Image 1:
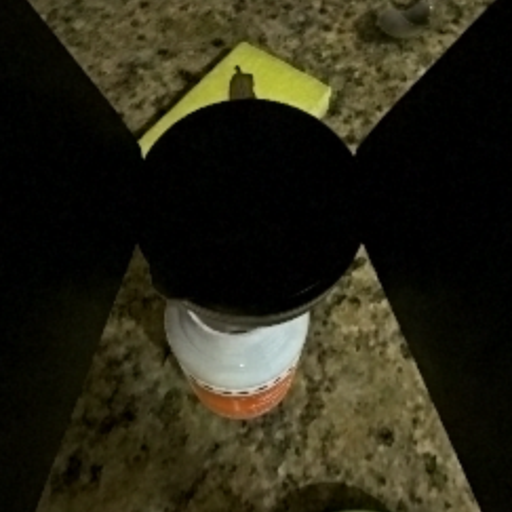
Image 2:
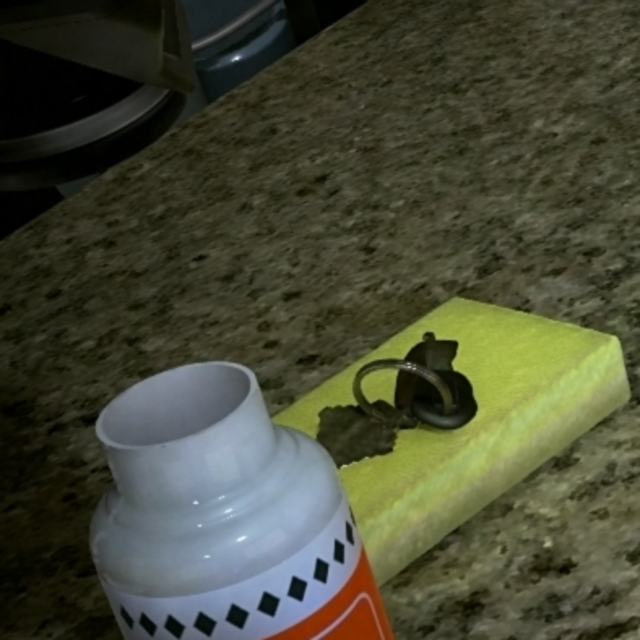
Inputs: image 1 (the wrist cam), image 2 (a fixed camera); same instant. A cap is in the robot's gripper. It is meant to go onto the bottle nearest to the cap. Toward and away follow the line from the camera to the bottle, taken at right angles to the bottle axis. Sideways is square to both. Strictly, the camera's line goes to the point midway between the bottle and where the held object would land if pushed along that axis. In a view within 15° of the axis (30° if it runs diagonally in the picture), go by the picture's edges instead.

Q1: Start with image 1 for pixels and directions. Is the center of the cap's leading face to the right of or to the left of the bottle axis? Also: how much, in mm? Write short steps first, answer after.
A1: Bottom at (250, 223), bottle at (235, 287)
Gap along the axis ≈ 61.4 mm
Pushed straight on, it lands at (251, 320)
Its miss has a component of 14.9 px right
Scale that way ≈ 3.31 px/mm
Offset = 14.9 / 3.31 = 4.5 mm
Answer: right, 4.5 mm
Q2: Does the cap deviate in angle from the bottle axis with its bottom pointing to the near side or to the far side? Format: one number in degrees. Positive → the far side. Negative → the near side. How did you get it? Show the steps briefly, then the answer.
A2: If it were straight, the cap would be seen about 28° from end-on
It's seen about 22° from end-on
Its top leans 28 - 22 = 6° to the near side, so its bottom points to the far side
Answer: 6
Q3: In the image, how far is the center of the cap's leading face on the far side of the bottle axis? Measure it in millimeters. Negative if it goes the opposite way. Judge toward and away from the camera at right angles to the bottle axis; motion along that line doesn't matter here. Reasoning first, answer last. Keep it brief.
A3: Image 1: bottom at (250, 223), bottle at (235, 287)
Image 2: bottom at (74, 129), bottle at (176, 403)
Let g be the gap along the axis, d the offset away from image 1's camera, and s the offset to the right in image 1
s ≈ 4.5 mm
In image 1 it looks 11.8 mm out along the axis: 0.36 g + 0.93 d - 0.04 s = 11.8
In image 2 it looks 50.2 mm out along the axis: 0.9 g + 0.4 d - 0.17 s = 50.2
Solving: g = 61.5 mm, d = -10.9 mm
Answer: -10.9
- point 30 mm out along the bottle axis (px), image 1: (231, 245)
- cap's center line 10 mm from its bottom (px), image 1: (250, 203)
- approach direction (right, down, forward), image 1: [-0.04, 0.50, 0.87]
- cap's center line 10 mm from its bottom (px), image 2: (53, 78)
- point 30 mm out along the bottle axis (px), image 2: (125, 266)
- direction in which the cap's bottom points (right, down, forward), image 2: [0.20, 0.80, 0.56]
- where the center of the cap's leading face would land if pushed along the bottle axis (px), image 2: (185, 429)
